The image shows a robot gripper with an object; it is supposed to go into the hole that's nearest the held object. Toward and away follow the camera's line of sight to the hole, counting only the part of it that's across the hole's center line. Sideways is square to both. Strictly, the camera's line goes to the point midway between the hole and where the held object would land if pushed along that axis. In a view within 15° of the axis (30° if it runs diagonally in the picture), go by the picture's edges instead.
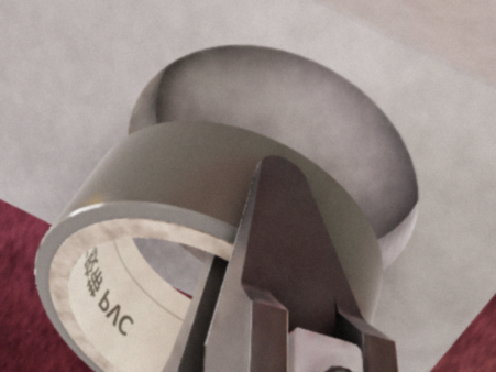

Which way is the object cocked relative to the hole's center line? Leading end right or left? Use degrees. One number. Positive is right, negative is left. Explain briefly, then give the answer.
Leading end at [232, 243]
10 mm back along its center line: [213, 282]
If it were straight, that would be at [213, 279]
The difference has a component of 1.6 px right
At about 5.65 px/mm, that's 1.6 / 5.65 = 0.3 mm
Its rear end leans asin(0.3 / 10) = 2° that way, so its leading end points left
Final answer: -2
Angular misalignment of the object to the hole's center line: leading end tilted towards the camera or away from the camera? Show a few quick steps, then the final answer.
Leading end at [232, 243]
10 mm back along its center line: [213, 282]
If it were straight, that would be at [213, 279]
The difference has a component of 2.3 px away from the camera
At about 3.75 px/mm, that's 2.3 / 3.75 = 0.6 mm
Its rear end leans asin(0.6 / 10) = 3° that way, so its leading end points towards the camera
Final answer: Towards
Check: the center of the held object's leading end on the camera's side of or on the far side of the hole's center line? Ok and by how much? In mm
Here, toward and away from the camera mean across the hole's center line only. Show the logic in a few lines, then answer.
Leading end at [232, 243], hole at [266, 181]
Gap along the axis ≈ 10.2 mm
Pushed straight in, it lands at [250, 209]
Its miss has a component of 32.3 px away from the camera
Scale that way ≈ 3.81 px/mm
Offset = 32.3 / 3.81 = 8.5 mm
Final answer: 8.5 mm to the far side
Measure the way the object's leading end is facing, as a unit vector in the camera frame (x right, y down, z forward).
[0.29, -0.59, 0.75]
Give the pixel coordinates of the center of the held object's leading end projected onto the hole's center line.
[248, 214]
